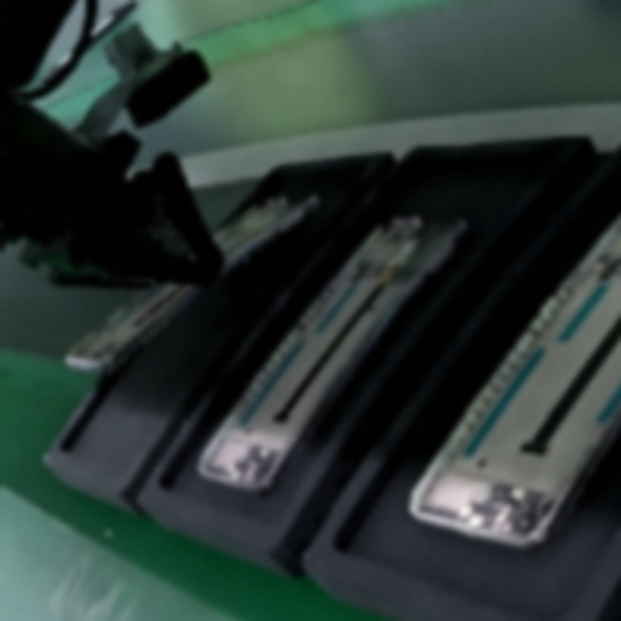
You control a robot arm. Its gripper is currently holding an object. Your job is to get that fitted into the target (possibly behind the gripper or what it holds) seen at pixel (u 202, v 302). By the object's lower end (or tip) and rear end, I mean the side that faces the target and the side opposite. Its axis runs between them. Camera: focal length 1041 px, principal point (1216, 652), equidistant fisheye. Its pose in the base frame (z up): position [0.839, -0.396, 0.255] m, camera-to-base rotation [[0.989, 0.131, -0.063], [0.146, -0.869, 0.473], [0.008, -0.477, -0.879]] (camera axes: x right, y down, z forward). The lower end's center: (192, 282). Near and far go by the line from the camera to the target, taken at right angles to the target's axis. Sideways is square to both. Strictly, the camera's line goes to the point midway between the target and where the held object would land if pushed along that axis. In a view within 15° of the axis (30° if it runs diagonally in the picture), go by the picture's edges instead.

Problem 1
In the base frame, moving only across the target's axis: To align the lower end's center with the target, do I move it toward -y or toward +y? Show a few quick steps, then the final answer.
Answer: Move toward the bottom of the picture ≈ 2.7 mm, along [-0.39, -0.92, 0.00]
Move further from the camera ≈ 22.8 mm, along [-0.92, 0.39, 0.00]
y: 2.7 × -0.92 + 22.8 × 0.39 = 6.4 mm
So: +y
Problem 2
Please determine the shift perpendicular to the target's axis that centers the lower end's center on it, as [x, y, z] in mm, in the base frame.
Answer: [-22.1, 6.5, 0.0]
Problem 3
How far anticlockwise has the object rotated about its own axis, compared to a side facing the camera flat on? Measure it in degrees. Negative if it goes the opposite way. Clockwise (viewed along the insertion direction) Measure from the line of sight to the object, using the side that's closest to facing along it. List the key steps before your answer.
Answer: Across its lower end, its midline runs from (86, 372) to (294, 207)
Square to the camera, that would run from (77, 363) to (311, 210)
So it's rolled about 22° anticlockwise
So: 22
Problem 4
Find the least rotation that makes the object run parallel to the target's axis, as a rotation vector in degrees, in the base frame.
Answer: [14, -1, 0]
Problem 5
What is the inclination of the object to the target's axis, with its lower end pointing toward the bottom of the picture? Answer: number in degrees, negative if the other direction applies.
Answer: 13
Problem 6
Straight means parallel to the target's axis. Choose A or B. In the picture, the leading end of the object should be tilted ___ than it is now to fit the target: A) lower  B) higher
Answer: B
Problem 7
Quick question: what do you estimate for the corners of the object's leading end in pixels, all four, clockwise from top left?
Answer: (67, 370), (266, 210), (324, 204), (108, 375)
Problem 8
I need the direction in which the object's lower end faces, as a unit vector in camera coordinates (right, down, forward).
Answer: [-0.07, 0.67, 0.74]
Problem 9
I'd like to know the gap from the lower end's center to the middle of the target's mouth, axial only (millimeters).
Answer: 21.9
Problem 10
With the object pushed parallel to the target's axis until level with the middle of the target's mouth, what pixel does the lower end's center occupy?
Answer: (212, 308)
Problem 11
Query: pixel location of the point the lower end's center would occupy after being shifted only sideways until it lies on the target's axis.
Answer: (182, 277)
